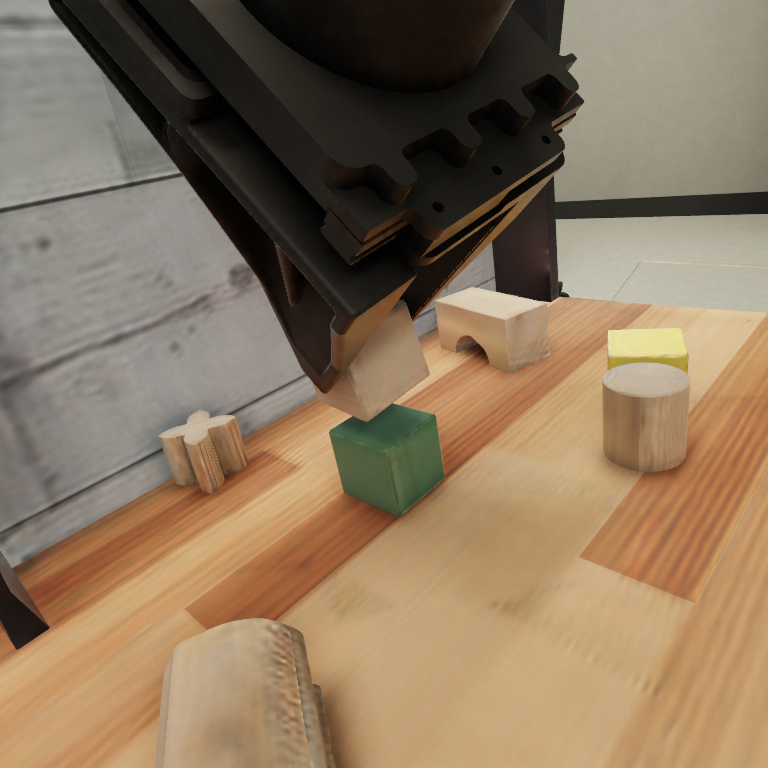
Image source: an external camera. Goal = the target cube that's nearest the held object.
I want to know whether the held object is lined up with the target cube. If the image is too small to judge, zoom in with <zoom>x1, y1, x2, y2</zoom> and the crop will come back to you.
<zoom>270, 290, 500, 520</zoom>
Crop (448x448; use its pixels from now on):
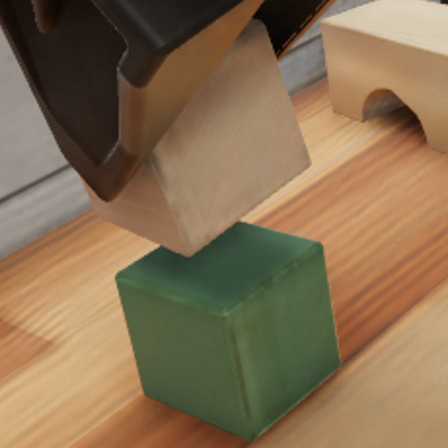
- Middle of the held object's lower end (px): [203, 193]
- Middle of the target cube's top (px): [217, 256]
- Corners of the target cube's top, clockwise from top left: [109, 273], [212, 209], [326, 239], [223, 313]
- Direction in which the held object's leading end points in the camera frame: [0.30, 0.82, 0.48]
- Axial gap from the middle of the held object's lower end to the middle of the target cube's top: 13 mm
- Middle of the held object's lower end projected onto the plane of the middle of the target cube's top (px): [215, 256]

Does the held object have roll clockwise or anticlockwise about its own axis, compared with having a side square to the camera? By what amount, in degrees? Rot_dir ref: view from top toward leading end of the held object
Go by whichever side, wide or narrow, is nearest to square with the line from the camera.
29.4° anticlockwise

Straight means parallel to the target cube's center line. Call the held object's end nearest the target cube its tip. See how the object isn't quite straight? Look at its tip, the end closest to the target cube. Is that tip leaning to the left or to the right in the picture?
Right

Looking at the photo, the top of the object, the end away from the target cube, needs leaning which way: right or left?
right

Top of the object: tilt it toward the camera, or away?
Away

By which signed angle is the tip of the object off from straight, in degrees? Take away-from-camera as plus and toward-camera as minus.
+4.8°

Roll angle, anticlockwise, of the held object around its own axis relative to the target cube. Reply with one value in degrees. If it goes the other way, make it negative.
-7.7

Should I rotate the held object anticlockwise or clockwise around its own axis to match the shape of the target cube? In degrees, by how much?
7.7° anticlockwise
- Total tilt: 9.6°
